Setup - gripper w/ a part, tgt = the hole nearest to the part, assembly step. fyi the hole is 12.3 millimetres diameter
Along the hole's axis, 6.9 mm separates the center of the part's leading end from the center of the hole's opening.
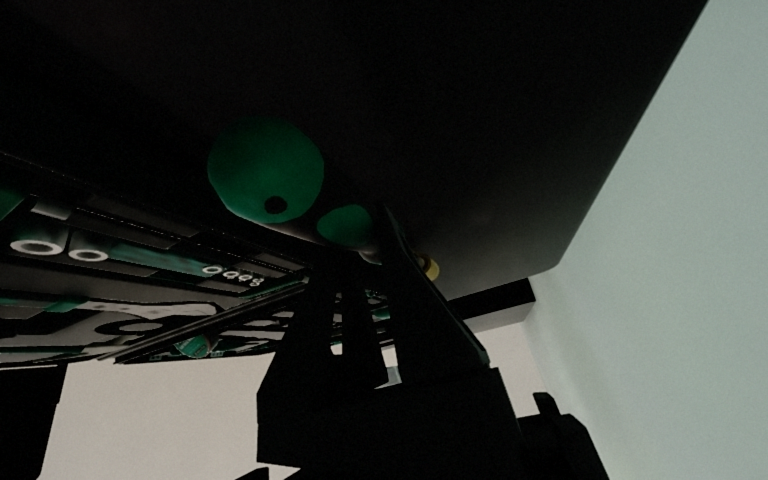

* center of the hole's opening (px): (420, 263)
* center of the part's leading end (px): (419, 263)
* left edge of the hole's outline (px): (413, 264)
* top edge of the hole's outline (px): (419, 257)
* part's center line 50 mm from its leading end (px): (405, 255)
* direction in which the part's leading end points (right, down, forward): [0.32, 0.20, 0.93]
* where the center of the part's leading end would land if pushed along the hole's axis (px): (421, 264)
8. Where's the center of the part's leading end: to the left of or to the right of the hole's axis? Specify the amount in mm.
right, 1.1 mm
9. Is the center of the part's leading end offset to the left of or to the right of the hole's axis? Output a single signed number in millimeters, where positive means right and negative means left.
1.1
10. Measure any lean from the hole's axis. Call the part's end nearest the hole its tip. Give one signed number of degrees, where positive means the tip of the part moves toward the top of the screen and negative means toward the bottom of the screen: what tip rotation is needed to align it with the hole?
-7
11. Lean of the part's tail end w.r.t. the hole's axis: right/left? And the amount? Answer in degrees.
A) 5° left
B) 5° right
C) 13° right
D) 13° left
B
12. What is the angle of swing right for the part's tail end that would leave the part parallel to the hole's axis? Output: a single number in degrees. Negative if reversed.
-5
